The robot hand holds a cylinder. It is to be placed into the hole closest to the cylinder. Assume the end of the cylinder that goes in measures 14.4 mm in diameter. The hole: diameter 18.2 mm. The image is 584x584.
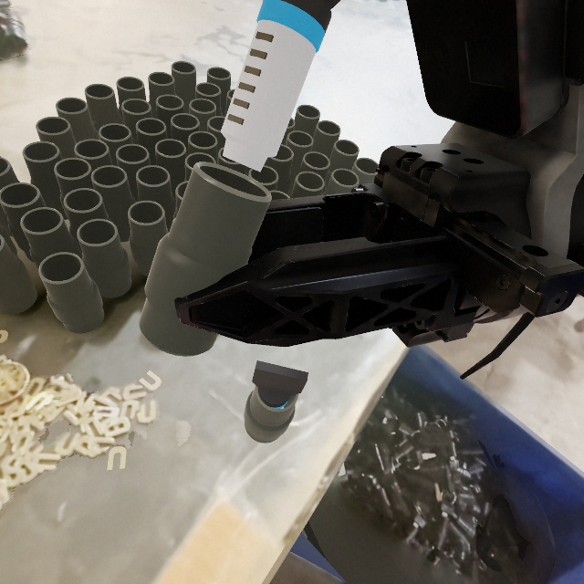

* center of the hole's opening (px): (234,179)
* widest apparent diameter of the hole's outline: 75 px
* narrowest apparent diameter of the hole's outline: 16 px

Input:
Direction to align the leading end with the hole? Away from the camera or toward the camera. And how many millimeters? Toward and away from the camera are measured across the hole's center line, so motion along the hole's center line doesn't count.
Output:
0.0 mm
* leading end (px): (241,163)

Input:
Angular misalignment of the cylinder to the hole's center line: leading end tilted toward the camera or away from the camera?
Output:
toward

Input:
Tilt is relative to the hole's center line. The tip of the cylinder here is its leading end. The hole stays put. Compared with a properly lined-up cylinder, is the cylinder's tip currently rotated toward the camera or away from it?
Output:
The tip is rotated 9° toward the camera.
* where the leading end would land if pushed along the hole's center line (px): (235,179)
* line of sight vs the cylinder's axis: 89°
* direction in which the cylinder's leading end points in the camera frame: [-0.38, 0.89, 0.25]
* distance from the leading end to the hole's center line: 0.2 mm
